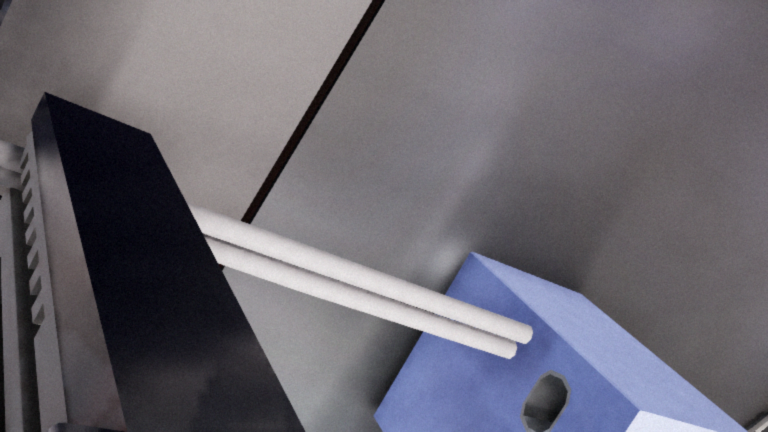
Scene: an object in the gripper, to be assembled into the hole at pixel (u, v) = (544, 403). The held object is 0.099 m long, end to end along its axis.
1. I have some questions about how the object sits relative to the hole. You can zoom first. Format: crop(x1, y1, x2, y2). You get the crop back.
crop(370, 172, 630, 432)
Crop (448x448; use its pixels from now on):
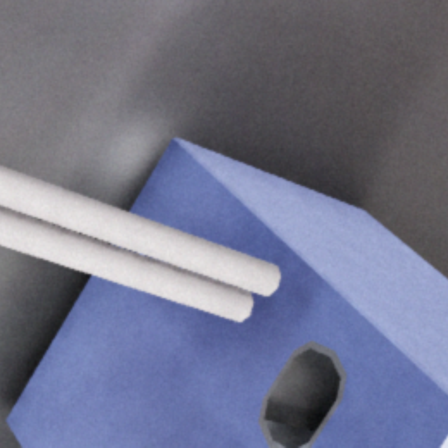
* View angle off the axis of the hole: 42.1 degrees
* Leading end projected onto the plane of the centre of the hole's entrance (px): (310, 310)
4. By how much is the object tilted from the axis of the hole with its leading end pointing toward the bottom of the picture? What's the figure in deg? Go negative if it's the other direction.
1.3
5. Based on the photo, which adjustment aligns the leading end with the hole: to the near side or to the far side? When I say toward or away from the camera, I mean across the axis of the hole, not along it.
Near side
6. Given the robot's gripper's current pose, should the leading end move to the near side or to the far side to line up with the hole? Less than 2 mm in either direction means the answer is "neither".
neither
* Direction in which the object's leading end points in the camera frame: [0.80, 0.33, 0.49]
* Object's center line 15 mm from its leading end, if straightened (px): (138, 256)
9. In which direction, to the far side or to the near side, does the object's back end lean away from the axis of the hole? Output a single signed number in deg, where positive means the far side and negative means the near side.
3.0
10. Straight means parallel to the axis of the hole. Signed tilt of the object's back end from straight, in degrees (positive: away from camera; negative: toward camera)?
+3.0°
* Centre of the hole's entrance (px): (301, 399)
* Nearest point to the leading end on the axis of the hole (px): (248, 385)
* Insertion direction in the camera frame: [0.78, 0.31, 0.54]
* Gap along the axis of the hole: 7.0 mm
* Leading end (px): (259, 294)
